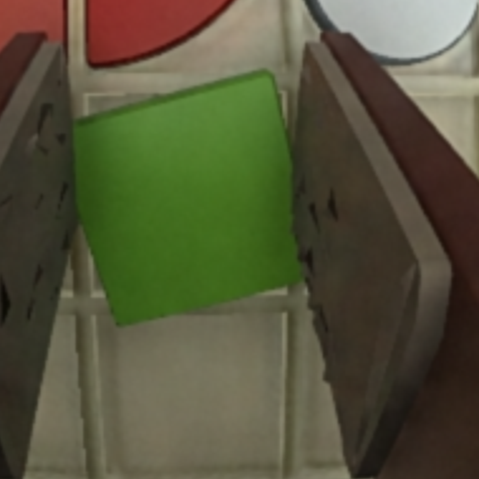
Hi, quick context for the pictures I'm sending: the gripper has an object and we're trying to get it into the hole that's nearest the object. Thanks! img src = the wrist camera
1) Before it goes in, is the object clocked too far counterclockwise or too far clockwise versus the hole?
counterclockwise
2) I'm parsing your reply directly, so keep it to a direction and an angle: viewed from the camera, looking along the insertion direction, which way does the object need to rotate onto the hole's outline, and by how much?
clockwise 14°
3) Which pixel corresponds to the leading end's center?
[189, 197]
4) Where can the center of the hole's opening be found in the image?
[187, 196]
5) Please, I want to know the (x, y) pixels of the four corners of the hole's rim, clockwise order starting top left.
[83, 92], [287, 90], [287, 295], [89, 298]
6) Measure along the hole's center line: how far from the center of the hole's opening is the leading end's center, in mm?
Hard to tell from nearly end-on: roughly 0 to 9 mm. A side view would help.
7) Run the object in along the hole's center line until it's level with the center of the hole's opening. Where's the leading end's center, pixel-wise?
[189, 194]
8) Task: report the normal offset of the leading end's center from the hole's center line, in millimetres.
0.4
